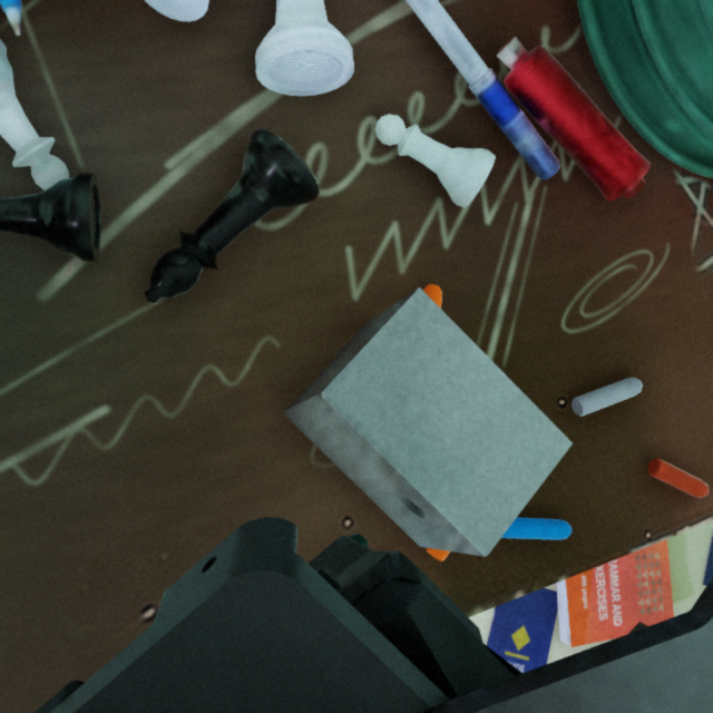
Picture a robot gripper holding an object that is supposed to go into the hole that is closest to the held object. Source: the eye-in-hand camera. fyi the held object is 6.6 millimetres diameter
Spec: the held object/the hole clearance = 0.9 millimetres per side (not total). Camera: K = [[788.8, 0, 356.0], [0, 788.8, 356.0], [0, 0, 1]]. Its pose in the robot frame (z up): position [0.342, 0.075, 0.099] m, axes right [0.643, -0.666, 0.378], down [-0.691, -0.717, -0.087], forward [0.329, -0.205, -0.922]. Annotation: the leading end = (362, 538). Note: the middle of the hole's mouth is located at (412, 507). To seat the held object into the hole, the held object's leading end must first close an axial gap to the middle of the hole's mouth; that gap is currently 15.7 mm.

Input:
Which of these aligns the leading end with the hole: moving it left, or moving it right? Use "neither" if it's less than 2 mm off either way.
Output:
right
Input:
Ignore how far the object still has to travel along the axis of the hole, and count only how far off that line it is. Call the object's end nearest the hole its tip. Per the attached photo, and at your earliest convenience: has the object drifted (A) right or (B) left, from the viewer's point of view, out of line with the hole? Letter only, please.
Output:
B
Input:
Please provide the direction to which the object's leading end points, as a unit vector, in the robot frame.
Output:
[1.00, 0.01, -0.06]
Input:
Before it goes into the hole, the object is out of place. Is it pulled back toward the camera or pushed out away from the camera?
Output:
Pulled back
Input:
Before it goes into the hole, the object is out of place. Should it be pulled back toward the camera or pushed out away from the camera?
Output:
Pushed out
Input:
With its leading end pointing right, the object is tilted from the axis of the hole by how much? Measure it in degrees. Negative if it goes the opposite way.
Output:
-2
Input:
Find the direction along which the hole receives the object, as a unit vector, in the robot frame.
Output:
[1.00, 0.00, 0.00]
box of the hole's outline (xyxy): [400, 496, 425, 518]
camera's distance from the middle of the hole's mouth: 21.4 cm
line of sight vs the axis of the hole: 76°
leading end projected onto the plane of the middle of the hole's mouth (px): (400, 492)
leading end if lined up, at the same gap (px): (375, 552)
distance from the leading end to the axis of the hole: 6 mm
